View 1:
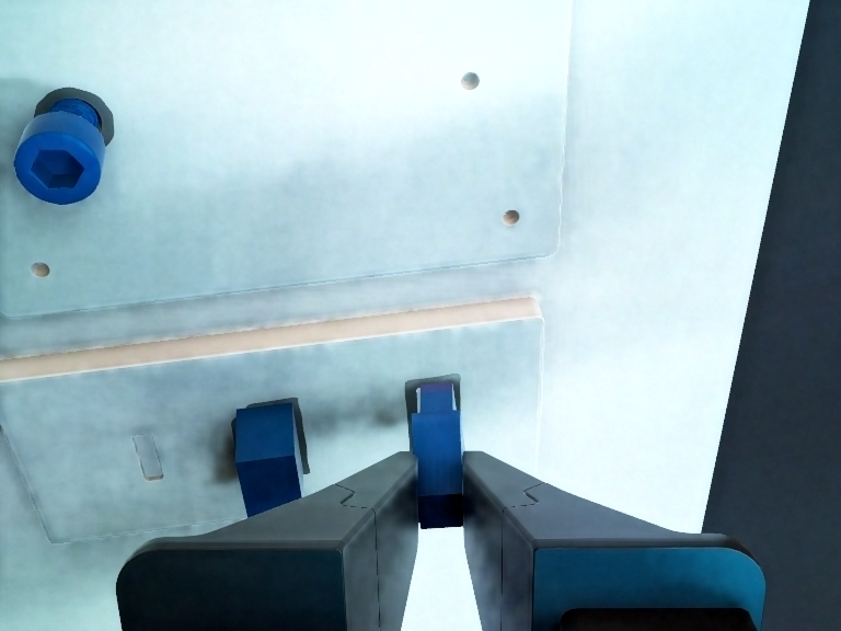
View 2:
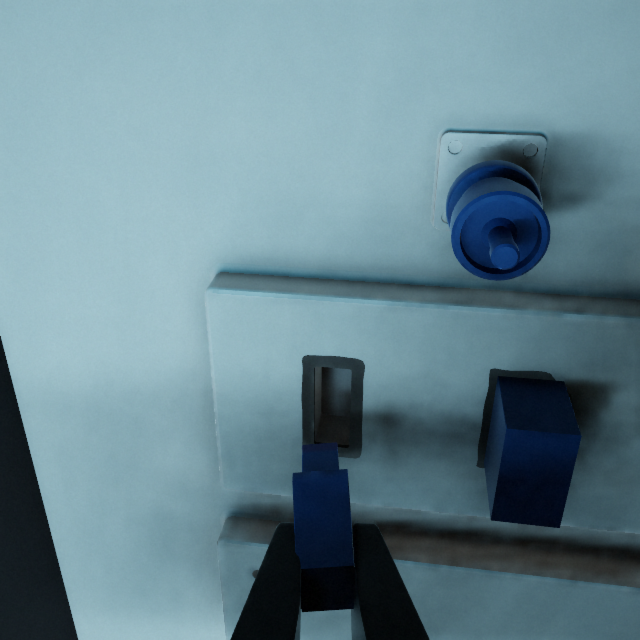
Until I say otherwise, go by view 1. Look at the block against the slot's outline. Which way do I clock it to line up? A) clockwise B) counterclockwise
A
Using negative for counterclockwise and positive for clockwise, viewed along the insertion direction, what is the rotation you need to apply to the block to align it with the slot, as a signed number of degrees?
+5°
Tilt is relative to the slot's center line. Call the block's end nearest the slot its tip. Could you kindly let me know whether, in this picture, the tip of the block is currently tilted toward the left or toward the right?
The tip is tilted toward the right.
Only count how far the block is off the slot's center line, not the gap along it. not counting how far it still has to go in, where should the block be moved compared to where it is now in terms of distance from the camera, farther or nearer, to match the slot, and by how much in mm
farther, 10.0 mm
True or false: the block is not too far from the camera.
True
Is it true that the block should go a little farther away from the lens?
Yes
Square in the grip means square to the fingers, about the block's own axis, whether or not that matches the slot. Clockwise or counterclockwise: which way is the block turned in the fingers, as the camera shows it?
counterclockwise
